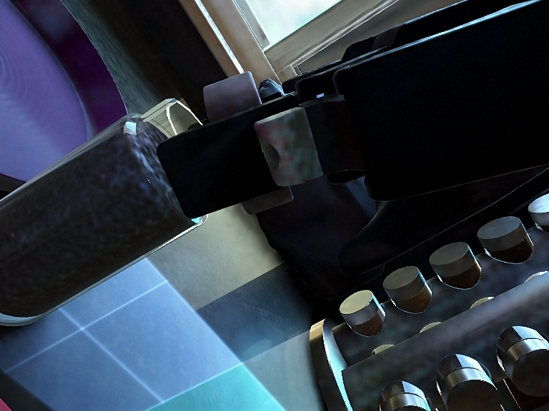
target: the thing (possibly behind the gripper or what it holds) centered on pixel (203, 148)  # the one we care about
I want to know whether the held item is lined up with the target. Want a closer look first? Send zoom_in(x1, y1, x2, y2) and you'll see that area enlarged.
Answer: zoom_in(80, 10, 330, 260)
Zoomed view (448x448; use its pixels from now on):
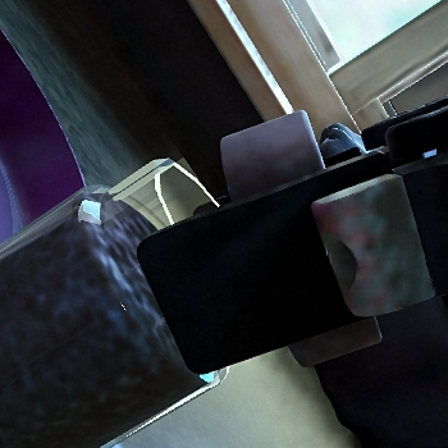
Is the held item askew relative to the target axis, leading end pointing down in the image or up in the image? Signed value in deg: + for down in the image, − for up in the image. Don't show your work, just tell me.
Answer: -13
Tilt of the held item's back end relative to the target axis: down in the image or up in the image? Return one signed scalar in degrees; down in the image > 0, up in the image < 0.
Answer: 13
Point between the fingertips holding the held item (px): [185, 284]
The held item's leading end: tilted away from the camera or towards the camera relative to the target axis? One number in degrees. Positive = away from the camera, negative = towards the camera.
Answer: -5
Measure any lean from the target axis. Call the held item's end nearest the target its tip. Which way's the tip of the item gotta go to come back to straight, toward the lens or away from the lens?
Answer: Away
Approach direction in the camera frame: [-0.85, 0.49, 0.19]
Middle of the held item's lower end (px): [266, 255]
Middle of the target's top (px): [220, 247]
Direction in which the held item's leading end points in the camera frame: [-0.95, 0.32, 0.05]
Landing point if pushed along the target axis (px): [237, 273]
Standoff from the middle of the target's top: 0.0063 m
